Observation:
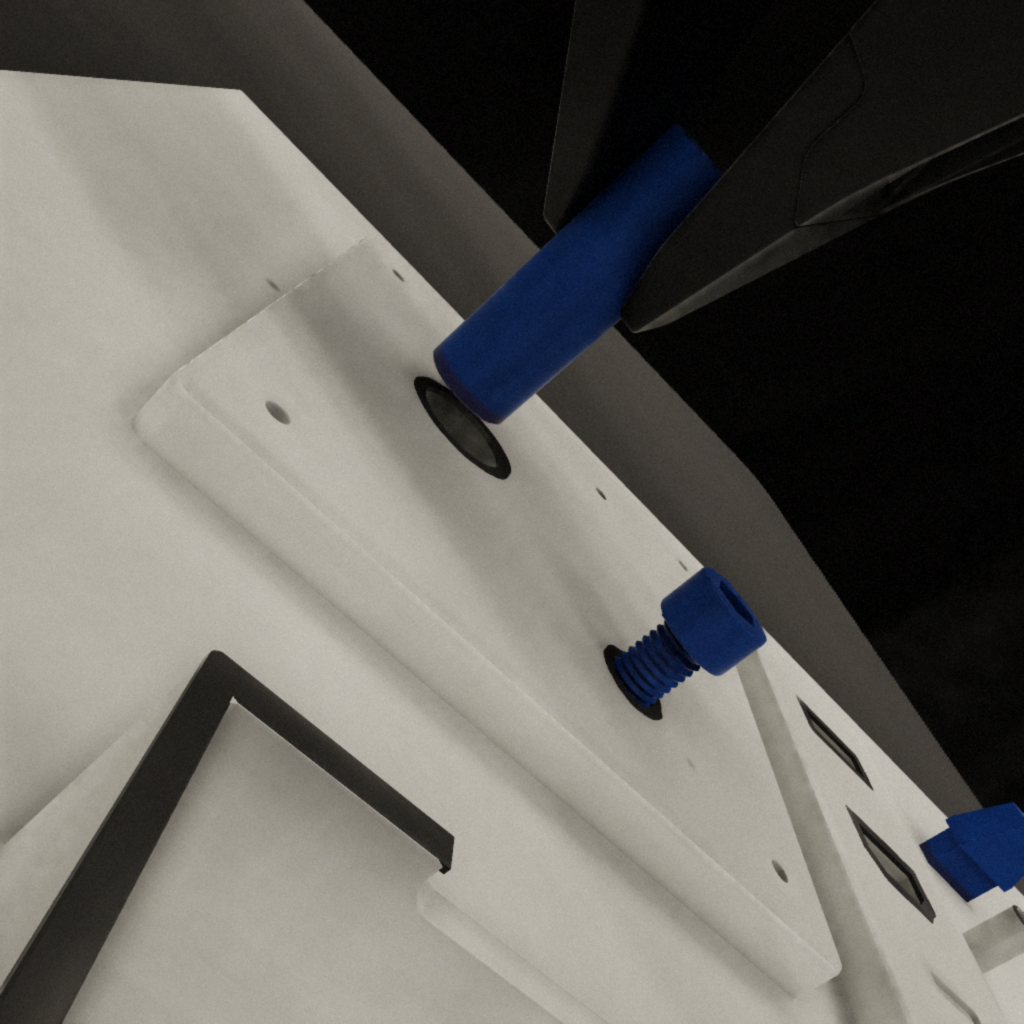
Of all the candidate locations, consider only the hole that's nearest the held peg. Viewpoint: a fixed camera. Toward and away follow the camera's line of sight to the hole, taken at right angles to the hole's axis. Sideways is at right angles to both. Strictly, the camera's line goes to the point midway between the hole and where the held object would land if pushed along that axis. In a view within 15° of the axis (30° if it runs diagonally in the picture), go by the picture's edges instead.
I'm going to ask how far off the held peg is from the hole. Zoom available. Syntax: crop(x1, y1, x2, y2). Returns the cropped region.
crop(360, 160, 780, 580)
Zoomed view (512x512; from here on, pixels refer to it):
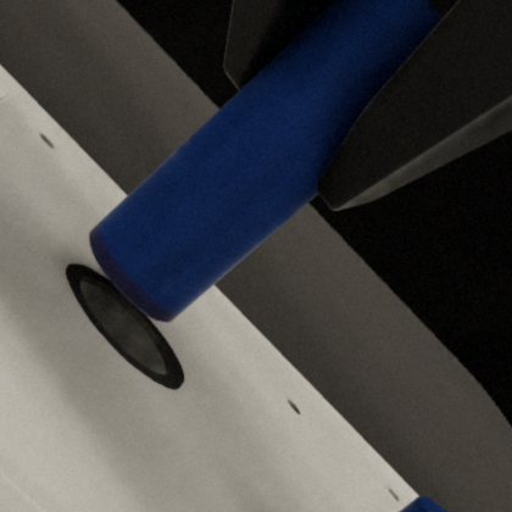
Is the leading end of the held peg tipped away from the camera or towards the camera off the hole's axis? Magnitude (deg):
Away, 2 degrees
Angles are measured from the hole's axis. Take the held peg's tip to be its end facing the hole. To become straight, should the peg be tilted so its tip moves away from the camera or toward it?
It should be tilted so its tip moves toward the camera.
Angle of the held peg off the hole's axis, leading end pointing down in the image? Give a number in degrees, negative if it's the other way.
-1
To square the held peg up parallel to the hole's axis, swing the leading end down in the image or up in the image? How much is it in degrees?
Down, 1 degree
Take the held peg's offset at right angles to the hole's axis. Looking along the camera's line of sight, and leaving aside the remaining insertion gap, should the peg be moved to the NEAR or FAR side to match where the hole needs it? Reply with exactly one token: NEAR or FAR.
NEAR
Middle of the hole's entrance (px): (126, 325)
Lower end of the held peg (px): (129, 277)
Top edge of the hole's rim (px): (82, 277)
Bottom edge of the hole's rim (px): (170, 372)
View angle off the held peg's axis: 73 degrees
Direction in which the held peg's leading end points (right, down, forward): [-0.73, 0.60, 0.33]
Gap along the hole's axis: 4.2 mm
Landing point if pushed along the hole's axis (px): (107, 298)
